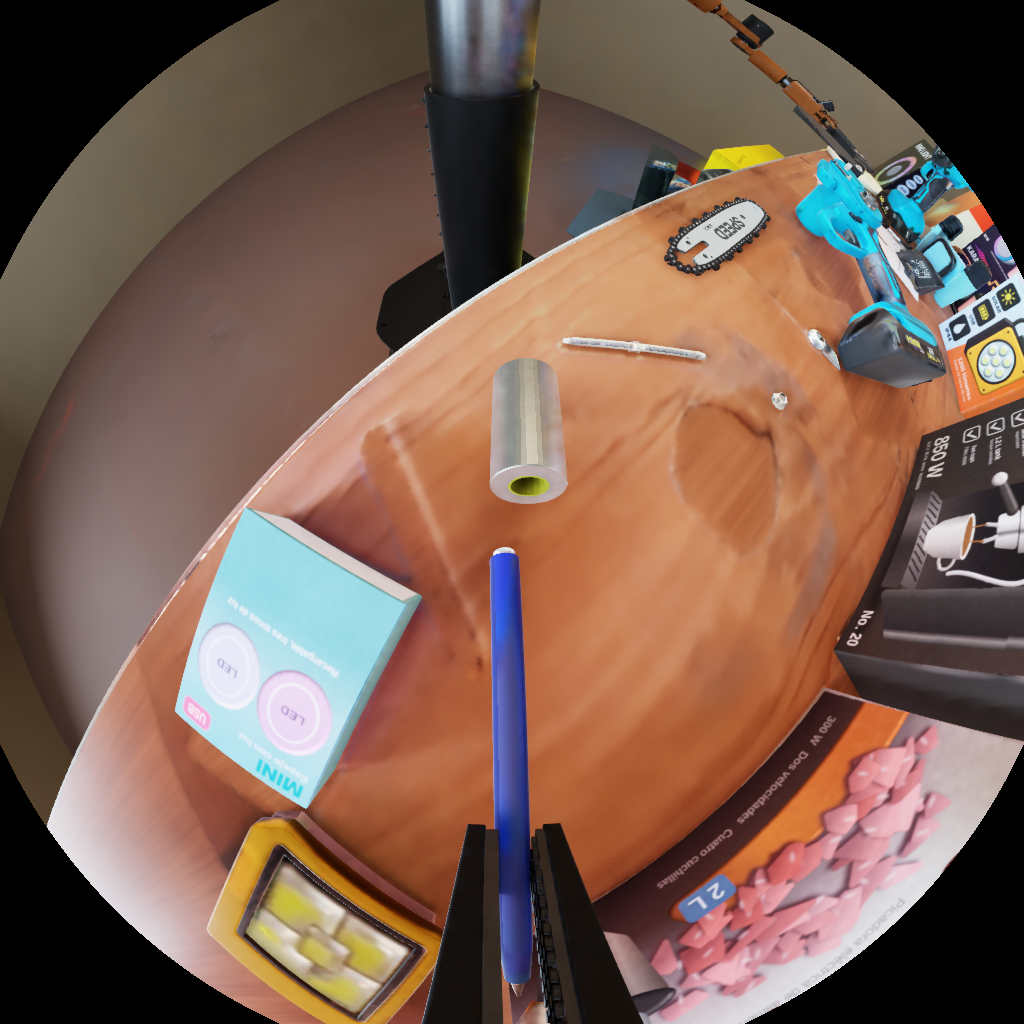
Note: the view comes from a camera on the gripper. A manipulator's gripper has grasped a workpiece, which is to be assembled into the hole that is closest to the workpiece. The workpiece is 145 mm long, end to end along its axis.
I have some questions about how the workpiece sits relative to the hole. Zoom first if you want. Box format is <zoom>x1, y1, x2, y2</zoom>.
<zoom>410, 410, 690, 690</zoom>
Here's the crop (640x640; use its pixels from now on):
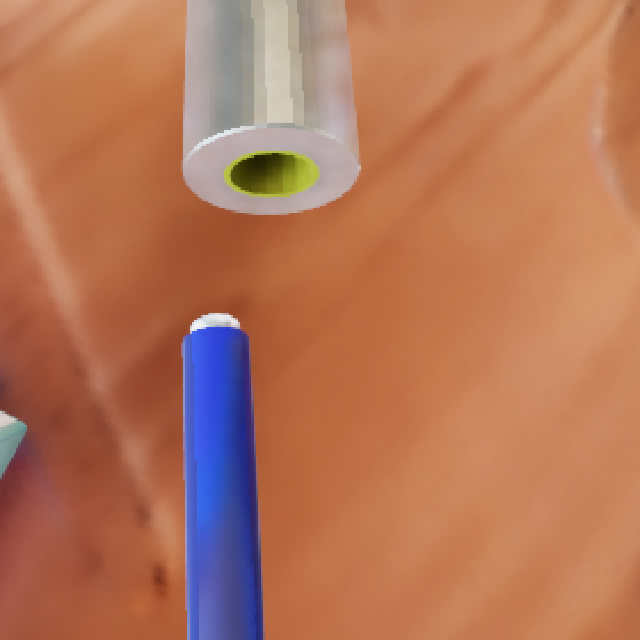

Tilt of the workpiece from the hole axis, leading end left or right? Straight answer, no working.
left

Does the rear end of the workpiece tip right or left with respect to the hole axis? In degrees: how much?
right, 1.7 degrees

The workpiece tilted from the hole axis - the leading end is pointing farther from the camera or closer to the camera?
farther
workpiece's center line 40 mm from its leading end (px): [223, 611]
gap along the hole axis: 26.2 mm

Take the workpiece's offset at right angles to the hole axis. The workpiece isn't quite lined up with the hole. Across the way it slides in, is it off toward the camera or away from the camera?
toward

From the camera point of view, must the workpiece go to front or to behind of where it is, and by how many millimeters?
To behind, 4.0 mm
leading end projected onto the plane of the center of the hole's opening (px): [216, 162]
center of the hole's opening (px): [271, 174]
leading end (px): [215, 325]

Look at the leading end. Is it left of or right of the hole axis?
left

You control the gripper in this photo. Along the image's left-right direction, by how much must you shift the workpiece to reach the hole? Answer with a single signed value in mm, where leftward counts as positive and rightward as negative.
-8.5 mm
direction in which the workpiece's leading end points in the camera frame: [-0.03, -0.84, 0.55]
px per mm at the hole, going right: 6.4
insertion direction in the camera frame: [0.00, -0.90, 0.43]
